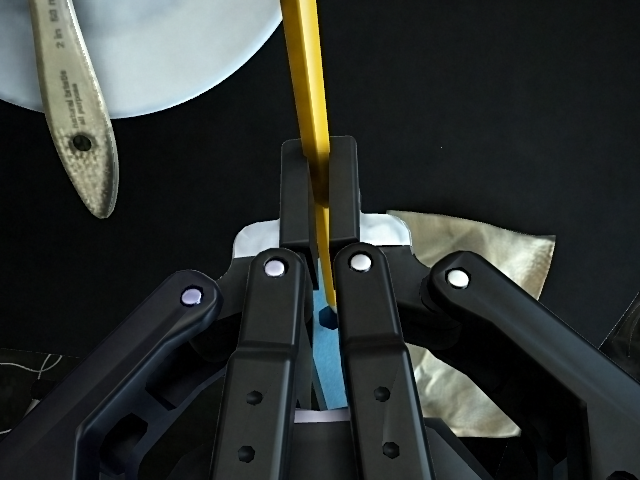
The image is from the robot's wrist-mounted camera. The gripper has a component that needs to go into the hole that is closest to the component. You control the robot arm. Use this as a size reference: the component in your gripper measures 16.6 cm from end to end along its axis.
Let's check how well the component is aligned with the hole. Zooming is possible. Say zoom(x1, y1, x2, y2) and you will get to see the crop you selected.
zoom(300, 280, 400, 380)
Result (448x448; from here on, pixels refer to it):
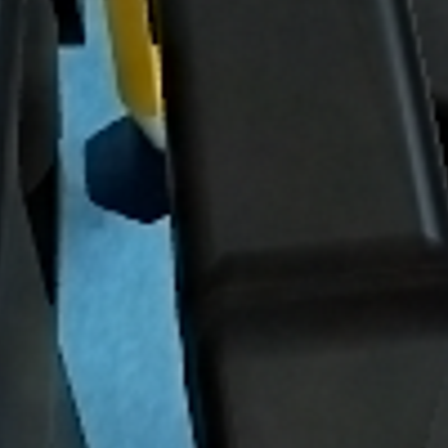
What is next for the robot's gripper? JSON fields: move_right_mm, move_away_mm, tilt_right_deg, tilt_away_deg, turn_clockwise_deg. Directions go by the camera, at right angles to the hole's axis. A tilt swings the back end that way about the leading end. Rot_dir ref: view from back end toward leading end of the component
{"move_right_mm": -2.2, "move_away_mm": 0.1, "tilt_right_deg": 4, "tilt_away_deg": 1, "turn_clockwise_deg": 0}
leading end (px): (165, 153)
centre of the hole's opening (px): (142, 166)
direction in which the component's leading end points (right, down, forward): [0.09, 0.59, 0.81]
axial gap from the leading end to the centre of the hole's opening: 2.8 mm
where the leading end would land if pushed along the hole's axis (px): (165, 167)
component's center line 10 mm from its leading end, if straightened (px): (165, 101)
